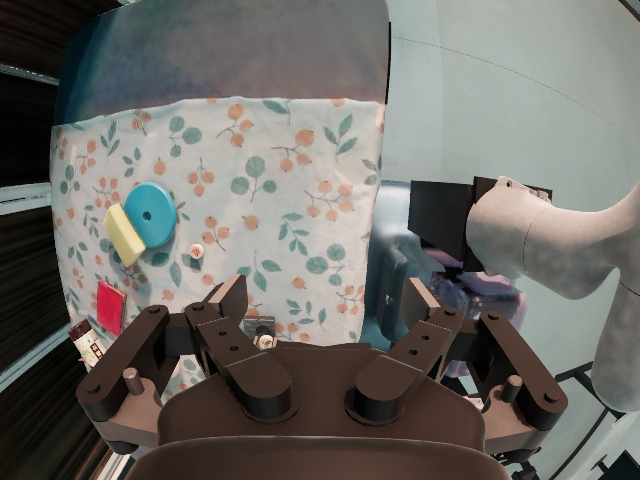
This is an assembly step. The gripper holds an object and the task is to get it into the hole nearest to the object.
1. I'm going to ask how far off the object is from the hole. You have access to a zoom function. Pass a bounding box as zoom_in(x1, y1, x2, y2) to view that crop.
zoom_in(230, 280, 330, 380)
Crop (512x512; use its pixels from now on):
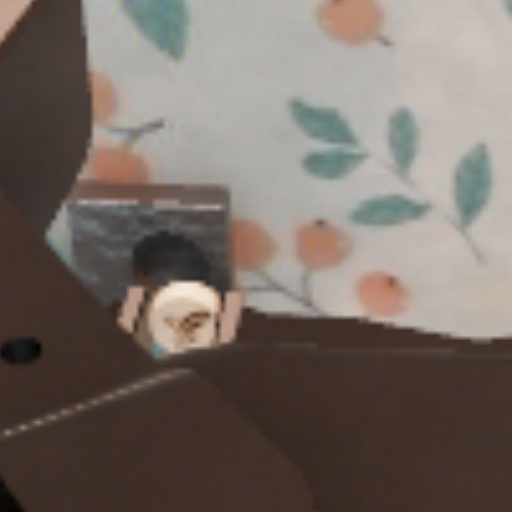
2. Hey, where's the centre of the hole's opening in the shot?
(169, 266)
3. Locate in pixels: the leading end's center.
(189, 311)
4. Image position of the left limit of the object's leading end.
(154, 300)
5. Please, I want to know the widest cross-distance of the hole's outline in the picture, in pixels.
80
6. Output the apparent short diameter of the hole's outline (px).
64
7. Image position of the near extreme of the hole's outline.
(179, 235)
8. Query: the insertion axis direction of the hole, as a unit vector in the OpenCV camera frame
[-0.01, -0.22, 0.97]
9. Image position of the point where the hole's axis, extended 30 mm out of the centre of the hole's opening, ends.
(154, 313)
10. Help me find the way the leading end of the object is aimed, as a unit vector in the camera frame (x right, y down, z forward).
[-0.05, -0.20, 0.98]
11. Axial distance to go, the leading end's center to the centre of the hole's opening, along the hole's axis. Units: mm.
Hard to tell at this size: about 0 to 36 mm. A closer look would help.
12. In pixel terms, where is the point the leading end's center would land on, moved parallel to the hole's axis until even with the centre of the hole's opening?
(201, 272)
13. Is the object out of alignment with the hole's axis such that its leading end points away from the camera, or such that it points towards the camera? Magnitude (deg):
Can't tell exactly from this view: somewhere between 8.0 degrees towards and 22.0 degrees away. A closer look or another angle would help.
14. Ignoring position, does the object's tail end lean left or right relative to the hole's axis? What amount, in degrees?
Can't tell exactly from this view: somewhere between 7.0 degrees left and 24.0 degrees right. A closer look or another angle would help.
